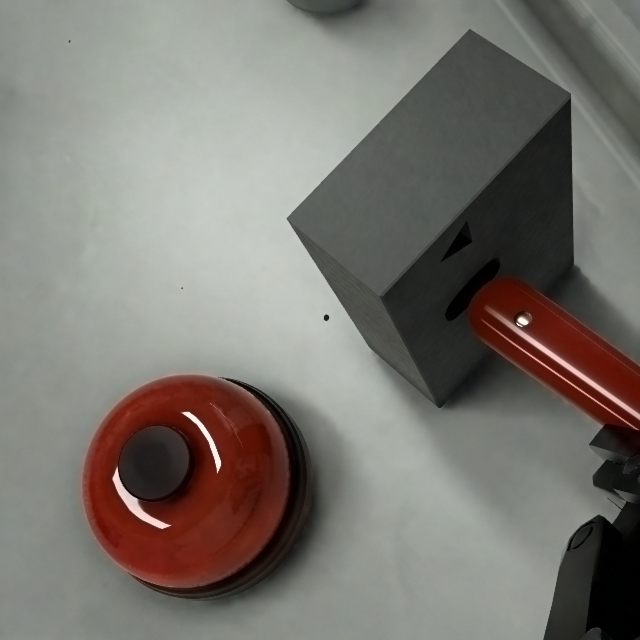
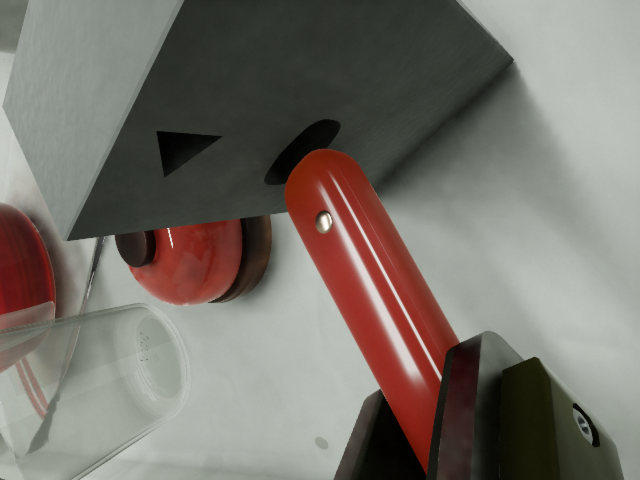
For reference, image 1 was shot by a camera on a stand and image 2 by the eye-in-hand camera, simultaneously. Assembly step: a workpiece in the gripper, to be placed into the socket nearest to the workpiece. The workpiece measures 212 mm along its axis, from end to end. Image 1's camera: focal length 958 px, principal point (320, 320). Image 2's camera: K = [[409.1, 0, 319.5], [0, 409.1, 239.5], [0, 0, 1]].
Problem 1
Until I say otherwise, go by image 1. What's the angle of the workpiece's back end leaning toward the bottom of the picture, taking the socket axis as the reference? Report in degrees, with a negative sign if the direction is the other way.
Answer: -2
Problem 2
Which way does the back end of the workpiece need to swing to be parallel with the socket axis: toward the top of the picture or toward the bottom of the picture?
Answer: Down
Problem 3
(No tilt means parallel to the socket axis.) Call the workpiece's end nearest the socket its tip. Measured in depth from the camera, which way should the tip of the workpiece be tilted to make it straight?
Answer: Toward the camera
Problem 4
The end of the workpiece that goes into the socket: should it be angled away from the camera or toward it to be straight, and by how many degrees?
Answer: Toward the camera, 9°
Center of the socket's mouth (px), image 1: (473, 289)
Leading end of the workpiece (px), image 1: (478, 293)
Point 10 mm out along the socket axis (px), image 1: (501, 312)
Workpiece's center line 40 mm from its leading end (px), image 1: (598, 379)
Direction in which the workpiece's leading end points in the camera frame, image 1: [-0.63, -0.54, 0.56]
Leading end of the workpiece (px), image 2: (307, 160)
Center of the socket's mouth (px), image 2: (301, 154)
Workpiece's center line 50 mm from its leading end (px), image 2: (423, 376)
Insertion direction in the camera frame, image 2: [-0.52, -0.82, 0.24]
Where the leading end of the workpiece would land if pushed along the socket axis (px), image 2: (302, 154)
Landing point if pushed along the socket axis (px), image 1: (473, 289)
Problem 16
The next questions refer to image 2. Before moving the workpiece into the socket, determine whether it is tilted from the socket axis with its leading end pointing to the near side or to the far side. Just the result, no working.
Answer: Far side
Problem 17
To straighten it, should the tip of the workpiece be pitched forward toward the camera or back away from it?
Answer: The tip should be pitched forward toward the camera.
